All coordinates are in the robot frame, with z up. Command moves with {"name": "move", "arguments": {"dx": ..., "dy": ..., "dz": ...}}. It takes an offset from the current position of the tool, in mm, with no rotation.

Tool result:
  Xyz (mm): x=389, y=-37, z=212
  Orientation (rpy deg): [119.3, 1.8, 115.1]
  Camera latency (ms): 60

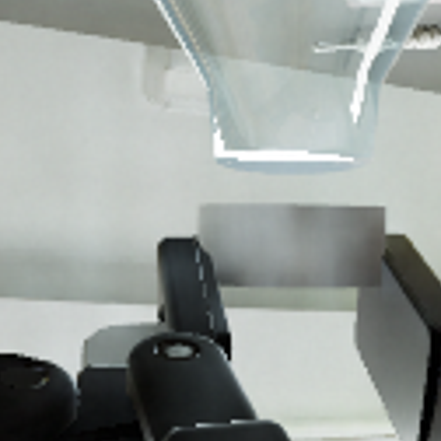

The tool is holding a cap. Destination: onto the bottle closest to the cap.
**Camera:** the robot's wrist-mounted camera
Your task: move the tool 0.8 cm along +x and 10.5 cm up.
{"name": "move", "arguments": {"dx": 8, "dy": 0, "dz": 105}}
